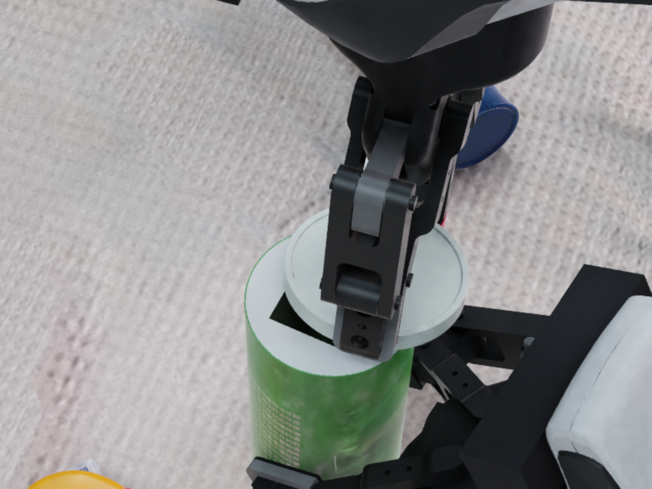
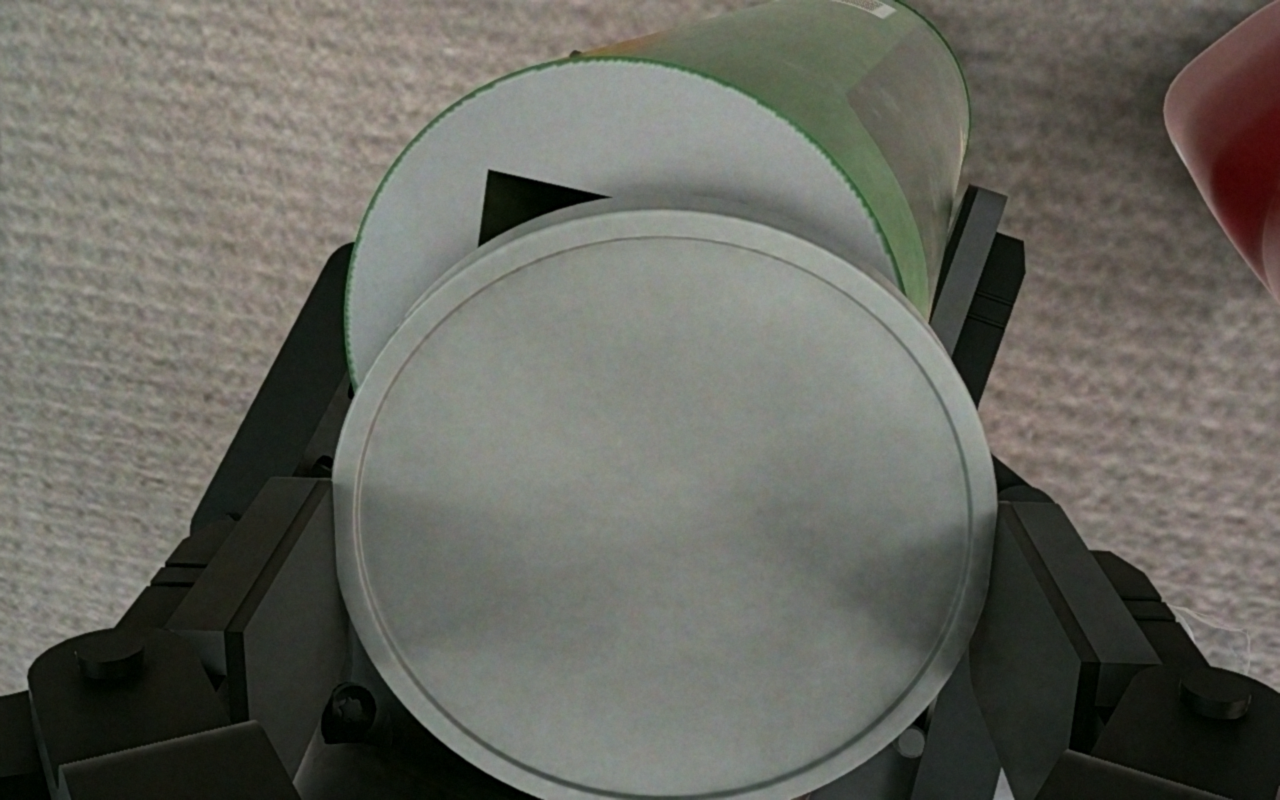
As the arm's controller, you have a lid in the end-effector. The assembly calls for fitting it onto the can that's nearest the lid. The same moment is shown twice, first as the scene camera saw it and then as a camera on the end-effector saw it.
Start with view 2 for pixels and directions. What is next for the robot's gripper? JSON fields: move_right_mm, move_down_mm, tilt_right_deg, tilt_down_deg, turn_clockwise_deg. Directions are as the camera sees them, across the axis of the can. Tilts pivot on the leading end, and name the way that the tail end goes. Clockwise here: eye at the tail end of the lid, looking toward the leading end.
{"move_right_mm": -7.5, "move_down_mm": -14.1, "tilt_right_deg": -12, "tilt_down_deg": 0, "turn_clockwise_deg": 0}
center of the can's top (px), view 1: (332,299)
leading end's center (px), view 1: (374,281)
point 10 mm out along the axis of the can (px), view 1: (333,285)
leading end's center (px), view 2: (662,508)
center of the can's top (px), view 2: (614,358)
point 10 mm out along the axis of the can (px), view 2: (590,385)
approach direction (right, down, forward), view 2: [0.24, -0.31, 0.92]
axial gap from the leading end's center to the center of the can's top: 8.1 mm
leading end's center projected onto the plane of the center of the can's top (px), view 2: (678,481)
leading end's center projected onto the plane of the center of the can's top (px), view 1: (373,292)
